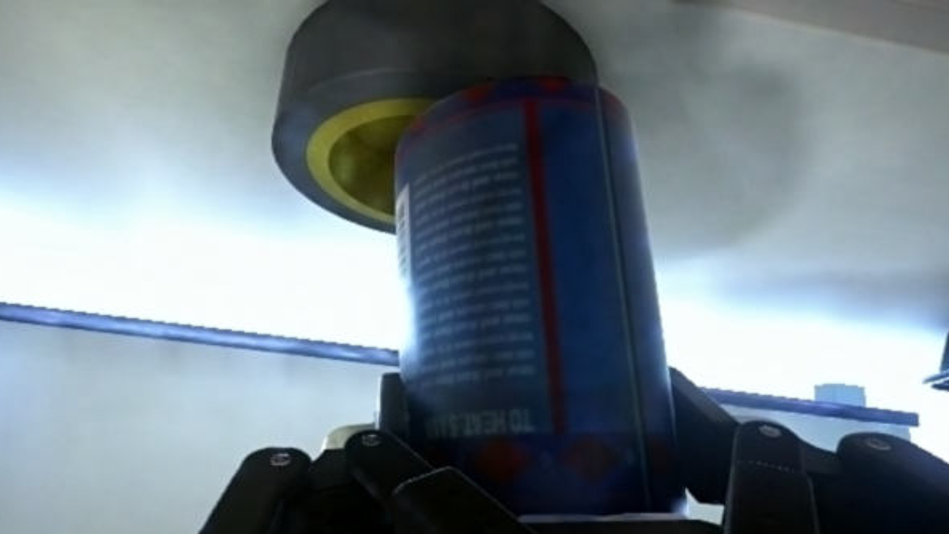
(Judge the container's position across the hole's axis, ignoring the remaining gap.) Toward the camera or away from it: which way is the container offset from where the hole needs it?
Toward
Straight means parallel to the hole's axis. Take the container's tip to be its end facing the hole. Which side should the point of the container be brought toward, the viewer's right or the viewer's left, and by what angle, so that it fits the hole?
The viewer's right, 8°
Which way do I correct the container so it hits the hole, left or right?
left
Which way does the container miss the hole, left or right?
right
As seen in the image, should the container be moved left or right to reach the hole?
Left
